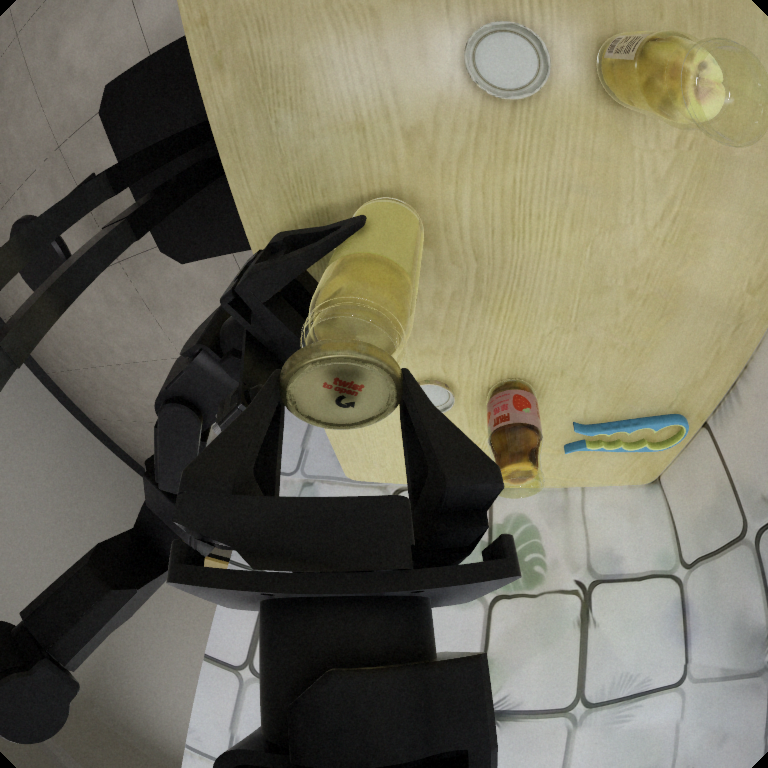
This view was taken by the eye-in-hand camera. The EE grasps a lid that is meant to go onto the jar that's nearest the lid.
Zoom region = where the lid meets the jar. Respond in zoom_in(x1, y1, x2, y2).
zoom_in(280, 250, 470, 440)
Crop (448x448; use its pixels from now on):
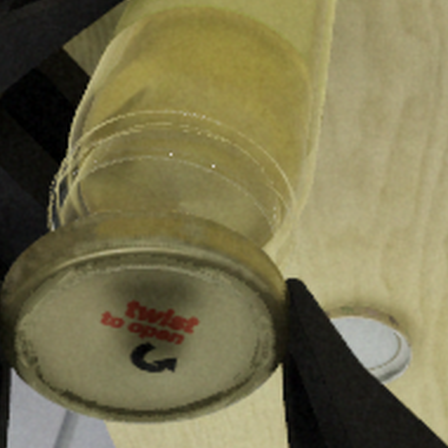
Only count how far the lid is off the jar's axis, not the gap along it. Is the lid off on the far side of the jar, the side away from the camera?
Yes
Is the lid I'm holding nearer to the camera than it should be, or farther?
It's farther than it should be.
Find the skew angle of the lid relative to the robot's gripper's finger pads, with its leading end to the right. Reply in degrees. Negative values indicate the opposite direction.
0.2
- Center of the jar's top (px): (165, 246)
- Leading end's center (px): (144, 313)
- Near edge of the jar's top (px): (192, 155)
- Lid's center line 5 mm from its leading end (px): (144, 333)
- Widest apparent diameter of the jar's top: 247 px
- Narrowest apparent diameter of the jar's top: 170 px
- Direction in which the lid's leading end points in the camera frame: [-0.07, -0.76, 0.64]
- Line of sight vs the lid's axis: 49.4°
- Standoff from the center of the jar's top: 16 mm
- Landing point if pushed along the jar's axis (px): (161, 254)
